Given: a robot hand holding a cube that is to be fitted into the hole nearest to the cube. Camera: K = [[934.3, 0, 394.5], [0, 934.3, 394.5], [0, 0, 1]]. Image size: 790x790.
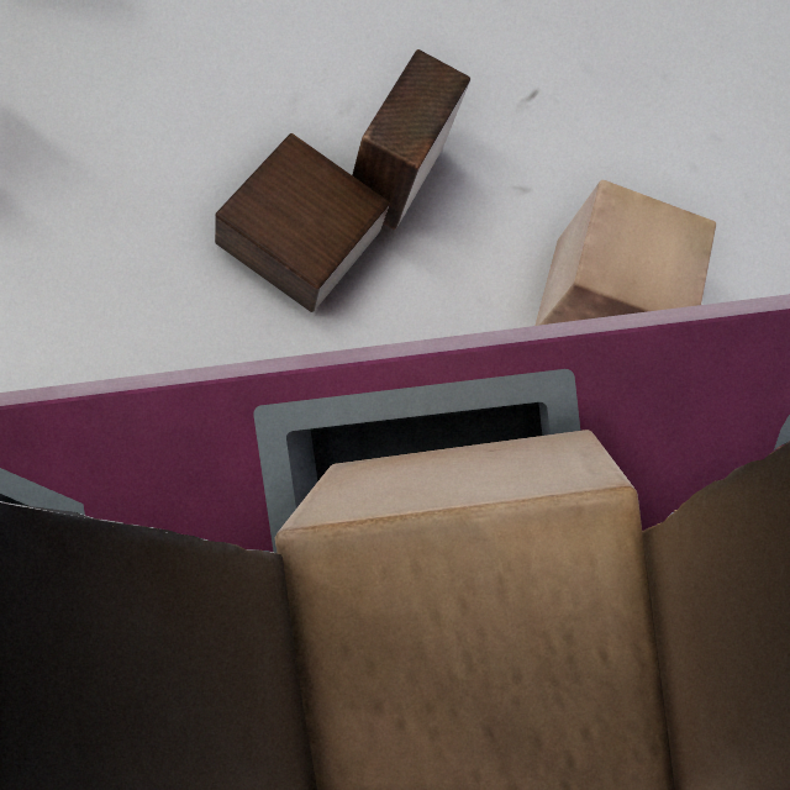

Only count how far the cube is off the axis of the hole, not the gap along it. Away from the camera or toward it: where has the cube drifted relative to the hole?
Away from it
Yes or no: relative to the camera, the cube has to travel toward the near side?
Yes
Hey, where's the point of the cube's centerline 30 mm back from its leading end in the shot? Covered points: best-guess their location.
(476, 682)
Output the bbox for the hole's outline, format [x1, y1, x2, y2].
[285, 401, 575, 678]
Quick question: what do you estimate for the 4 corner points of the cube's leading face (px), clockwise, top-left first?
(328, 463), (592, 427), (625, 681), (368, 709)
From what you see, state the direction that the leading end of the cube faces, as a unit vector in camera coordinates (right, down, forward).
[0.09, -0.12, 0.99]
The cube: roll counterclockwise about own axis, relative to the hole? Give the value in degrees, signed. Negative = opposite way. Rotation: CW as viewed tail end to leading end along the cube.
1.3
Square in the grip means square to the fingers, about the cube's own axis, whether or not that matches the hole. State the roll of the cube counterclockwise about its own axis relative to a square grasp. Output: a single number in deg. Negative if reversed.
1.0
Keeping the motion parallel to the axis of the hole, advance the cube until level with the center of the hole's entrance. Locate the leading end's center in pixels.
(477, 561)
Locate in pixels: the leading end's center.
(477, 572)
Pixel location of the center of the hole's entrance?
(430, 543)
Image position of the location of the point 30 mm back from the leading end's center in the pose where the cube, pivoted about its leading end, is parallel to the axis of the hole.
(479, 679)
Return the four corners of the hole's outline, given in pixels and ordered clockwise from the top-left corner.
(285, 431), (546, 401), (575, 654), (320, 678)
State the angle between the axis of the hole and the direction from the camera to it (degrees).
15.6°
